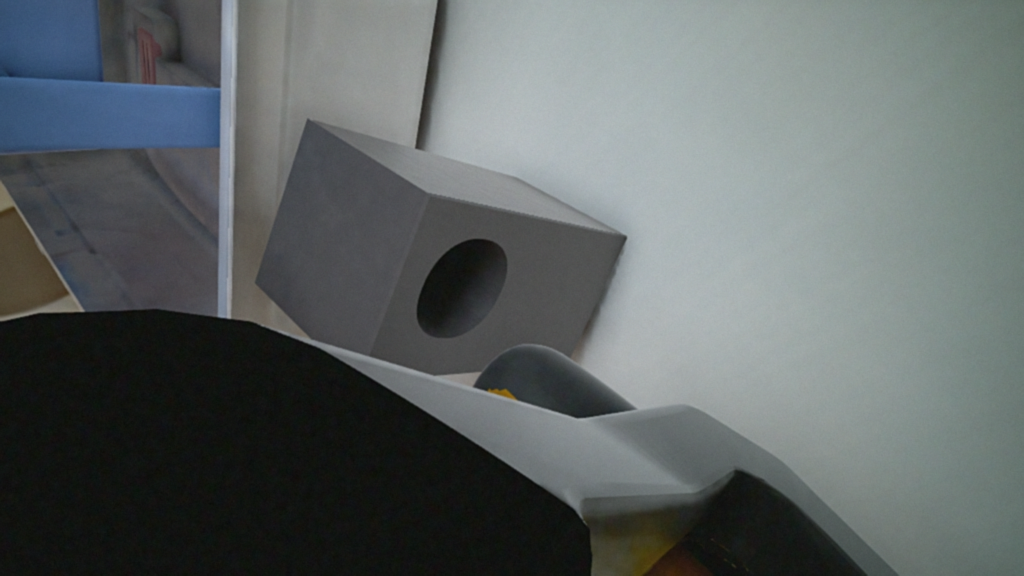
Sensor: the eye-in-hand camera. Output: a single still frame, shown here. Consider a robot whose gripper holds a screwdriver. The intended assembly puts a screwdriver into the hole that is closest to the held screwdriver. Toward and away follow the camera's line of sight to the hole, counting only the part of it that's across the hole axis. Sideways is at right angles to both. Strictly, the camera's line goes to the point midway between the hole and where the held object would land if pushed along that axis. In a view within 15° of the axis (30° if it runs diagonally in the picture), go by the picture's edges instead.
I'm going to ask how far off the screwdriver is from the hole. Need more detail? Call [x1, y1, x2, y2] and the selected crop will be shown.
[200, 60, 640, 500]
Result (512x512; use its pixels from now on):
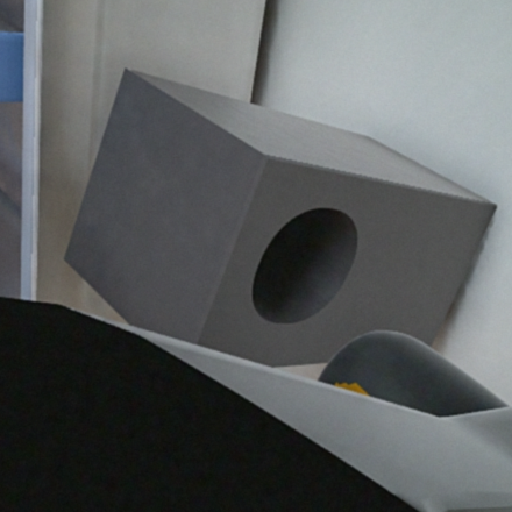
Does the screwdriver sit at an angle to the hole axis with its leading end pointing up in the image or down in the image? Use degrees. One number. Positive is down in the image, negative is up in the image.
-4
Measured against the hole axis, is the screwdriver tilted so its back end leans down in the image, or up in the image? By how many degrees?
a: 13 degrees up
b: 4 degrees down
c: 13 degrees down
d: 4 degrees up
b
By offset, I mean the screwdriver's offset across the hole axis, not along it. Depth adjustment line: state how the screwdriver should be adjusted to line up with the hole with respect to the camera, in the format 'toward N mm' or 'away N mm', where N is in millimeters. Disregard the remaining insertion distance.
away 10.8 mm
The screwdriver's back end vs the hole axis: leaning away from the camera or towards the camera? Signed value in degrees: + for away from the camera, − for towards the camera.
+7
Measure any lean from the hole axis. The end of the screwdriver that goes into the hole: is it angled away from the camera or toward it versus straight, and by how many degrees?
Toward the camera, 7°
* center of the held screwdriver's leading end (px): (343, 365)
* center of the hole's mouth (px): (307, 267)
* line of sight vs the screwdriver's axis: 66 degrees
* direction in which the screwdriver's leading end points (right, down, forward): [-0.68, -0.56, 0.47]
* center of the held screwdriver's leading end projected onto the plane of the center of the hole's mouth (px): (234, 278)
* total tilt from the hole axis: 8 degrees
